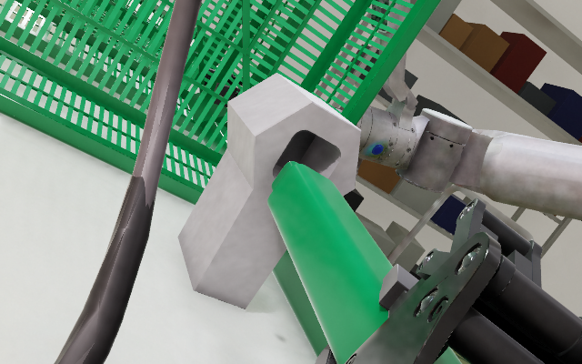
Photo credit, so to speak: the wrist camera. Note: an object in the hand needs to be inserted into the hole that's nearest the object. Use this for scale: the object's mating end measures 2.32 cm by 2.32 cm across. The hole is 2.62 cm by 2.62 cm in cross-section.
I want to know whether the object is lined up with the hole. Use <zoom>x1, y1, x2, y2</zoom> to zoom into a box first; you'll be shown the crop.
<zoom>200, 60, 430, 290</zoom>
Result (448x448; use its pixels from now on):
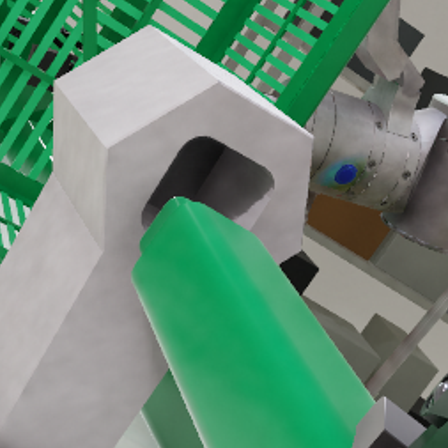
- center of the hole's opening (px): (208, 202)
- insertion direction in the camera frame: [-0.30, -0.39, 0.87]
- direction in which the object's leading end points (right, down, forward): [-0.23, -0.41, 0.88]
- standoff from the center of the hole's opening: 6 mm
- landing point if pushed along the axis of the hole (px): (174, 226)
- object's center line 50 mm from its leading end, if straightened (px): (266, 343)
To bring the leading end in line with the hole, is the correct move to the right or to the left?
right
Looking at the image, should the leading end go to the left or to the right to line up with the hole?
right
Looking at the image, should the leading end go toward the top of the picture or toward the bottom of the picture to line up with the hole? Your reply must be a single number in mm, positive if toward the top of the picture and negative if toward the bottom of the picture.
5
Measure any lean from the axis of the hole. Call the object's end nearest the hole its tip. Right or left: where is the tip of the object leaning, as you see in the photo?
right
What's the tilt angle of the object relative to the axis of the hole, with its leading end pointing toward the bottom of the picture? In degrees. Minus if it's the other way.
-0.5
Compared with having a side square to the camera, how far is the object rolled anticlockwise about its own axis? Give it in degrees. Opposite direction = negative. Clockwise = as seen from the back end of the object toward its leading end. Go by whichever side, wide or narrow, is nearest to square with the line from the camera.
27.4
